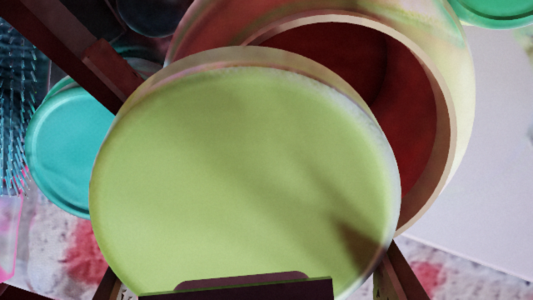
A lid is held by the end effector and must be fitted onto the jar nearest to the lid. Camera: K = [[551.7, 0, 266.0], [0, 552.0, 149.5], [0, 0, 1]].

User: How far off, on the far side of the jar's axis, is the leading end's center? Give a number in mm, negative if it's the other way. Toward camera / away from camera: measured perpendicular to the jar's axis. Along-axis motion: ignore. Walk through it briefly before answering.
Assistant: Leading end at (246, 186), jar at (327, 145)
Gap along the axis ≈ 10.0 mm
Pushed straight on, it lands at (247, 173)
Its miss has a component of 21.9 px away from the camera
Scale that way ≈ 3.03 px/mm
Offset = 21.9 / 3.03 = 7.2 mm
=> 7.2

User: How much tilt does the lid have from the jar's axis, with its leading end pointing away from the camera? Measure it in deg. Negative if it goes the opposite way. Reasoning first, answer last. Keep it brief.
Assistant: If it were straight, the lid would be seen about 24° from end-on
It's seen about 30° from end-on
Its back end leans 30 - 24 = 6° away from the camera, so its leading end points towards the camera
=> -6

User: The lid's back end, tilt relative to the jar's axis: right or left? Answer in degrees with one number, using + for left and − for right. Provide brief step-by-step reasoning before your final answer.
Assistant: Leading end at (246, 186)
10 mm back along its center line: (246, 204)
If it were straight, that would be at (244, 201)
The difference has a component of 1.8 px right
At about 3.6 px/mm, that's 1.8 / 3.6 = 0.5 mm
Its back end leans asin(0.5 / 10) = 3° that way, so its leading end points left
=> -3
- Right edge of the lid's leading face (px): (388, 173)
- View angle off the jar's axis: 21 degrees
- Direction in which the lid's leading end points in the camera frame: [-0.05, -0.44, 0.90]
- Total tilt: 7 degrees
